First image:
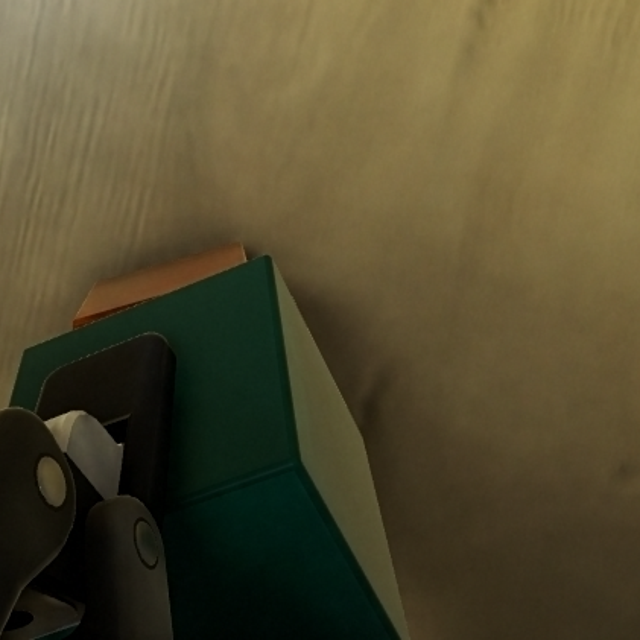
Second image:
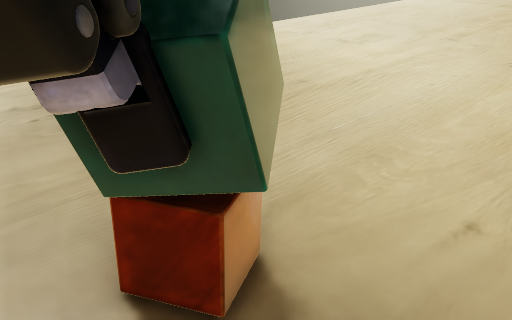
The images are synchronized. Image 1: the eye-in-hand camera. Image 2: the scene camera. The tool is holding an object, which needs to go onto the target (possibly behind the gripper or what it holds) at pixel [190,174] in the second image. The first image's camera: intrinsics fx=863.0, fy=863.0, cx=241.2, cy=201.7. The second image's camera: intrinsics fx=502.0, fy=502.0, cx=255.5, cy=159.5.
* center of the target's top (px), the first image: [185, 383]
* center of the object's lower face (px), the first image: [200, 395]
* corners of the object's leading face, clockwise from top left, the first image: [20, 347], [269, 250], [364, 438], [142, 515]
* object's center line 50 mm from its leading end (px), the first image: [200, 629]
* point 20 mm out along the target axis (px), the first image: [183, 418]
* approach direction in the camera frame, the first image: [-0.04, -0.12, 0.99]
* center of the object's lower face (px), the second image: [200, 137]
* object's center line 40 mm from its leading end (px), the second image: [159, 27]
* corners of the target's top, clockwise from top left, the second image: [105, 192], [165, 143], [264, 159], [222, 214]
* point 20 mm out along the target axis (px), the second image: [187, 118]
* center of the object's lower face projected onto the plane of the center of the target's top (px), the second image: [201, 174]
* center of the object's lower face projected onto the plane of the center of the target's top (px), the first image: [200, 373]
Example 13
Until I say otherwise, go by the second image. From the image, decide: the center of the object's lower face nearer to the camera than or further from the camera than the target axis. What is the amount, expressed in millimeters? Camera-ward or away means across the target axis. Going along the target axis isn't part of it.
nearer, 0.5 mm
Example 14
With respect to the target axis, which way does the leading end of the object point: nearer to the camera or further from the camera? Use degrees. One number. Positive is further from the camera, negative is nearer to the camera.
17
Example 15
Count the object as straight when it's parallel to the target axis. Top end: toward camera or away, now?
toward
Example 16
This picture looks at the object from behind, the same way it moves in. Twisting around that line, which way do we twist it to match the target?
Clockwise.
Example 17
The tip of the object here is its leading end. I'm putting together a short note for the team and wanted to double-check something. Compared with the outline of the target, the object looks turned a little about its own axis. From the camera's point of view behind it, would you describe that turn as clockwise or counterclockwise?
Counterclockwise
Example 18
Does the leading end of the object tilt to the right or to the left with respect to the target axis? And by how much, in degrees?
right, 14°
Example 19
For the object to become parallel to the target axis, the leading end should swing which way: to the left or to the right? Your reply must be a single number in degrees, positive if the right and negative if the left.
-14
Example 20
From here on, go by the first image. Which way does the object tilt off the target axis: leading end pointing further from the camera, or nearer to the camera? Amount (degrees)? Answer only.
nearer, 22°
